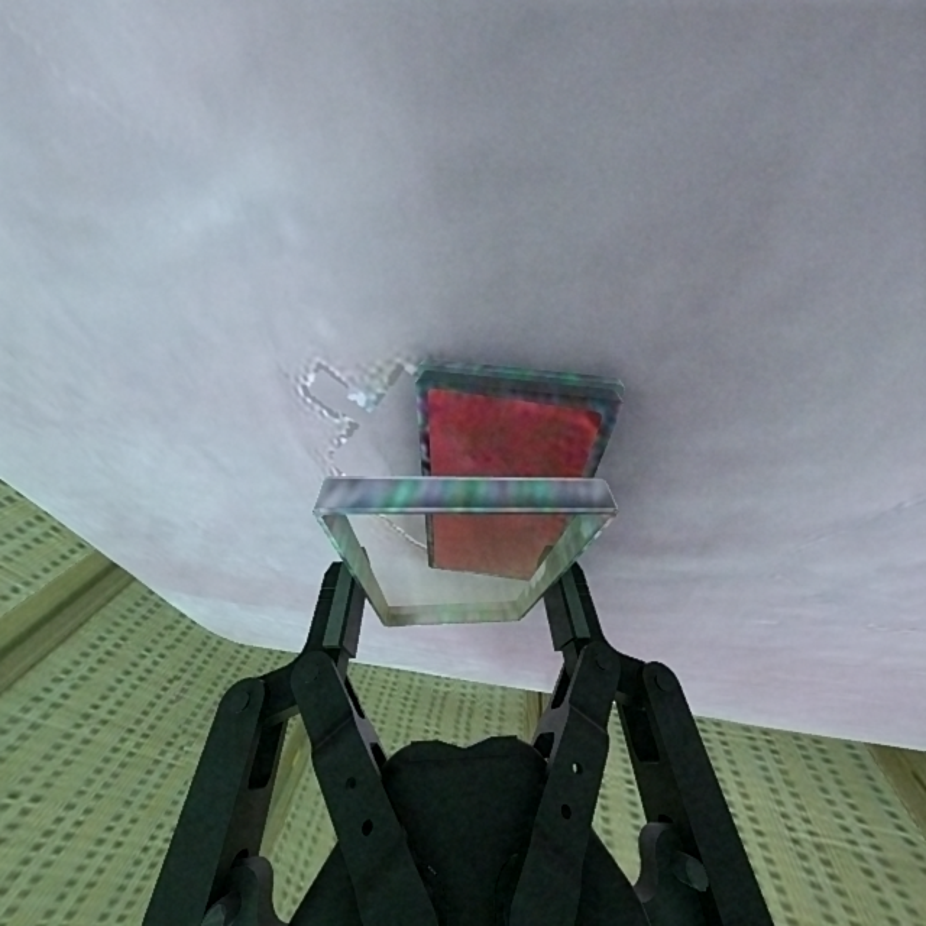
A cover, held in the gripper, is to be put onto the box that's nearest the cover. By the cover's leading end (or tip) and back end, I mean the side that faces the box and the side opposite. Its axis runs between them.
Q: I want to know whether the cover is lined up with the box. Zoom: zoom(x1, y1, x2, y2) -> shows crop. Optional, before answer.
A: zoom(250, 300, 720, 770)
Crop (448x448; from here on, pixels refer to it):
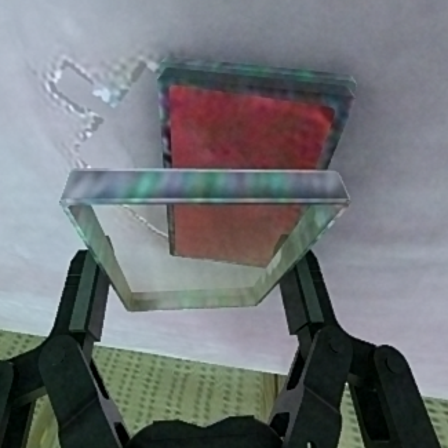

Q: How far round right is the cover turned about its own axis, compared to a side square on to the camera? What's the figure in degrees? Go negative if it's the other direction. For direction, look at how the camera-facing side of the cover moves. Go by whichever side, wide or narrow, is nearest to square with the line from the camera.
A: 3.5

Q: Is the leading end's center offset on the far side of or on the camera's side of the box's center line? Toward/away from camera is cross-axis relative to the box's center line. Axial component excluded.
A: Far side

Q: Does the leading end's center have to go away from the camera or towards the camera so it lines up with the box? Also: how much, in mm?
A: 10.7 mm towards

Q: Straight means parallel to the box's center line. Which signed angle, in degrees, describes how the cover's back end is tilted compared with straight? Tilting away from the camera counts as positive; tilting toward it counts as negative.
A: +11.8°

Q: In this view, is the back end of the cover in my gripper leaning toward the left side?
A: No

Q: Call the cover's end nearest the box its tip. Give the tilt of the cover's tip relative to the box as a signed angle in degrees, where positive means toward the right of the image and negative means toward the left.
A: -13.3°

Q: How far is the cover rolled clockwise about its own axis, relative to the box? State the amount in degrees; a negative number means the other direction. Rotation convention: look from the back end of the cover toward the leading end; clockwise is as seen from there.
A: 2.7

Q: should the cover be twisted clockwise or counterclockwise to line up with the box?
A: counterclockwise

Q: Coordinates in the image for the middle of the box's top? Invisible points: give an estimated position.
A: (235, 199)

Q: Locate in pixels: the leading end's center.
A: (198, 253)

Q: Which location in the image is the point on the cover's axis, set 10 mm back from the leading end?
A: (198, 275)

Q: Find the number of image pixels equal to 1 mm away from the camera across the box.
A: 1.4

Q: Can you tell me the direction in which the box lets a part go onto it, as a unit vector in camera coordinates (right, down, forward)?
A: [0.18, -0.60, 0.78]

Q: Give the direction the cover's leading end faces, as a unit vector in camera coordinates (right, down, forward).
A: [-0.04, -0.77, 0.64]

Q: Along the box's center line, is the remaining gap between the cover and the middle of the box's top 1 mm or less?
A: No

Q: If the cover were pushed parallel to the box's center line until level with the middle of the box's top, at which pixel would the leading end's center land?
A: (208, 208)

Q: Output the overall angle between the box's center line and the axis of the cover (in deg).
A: 17.7
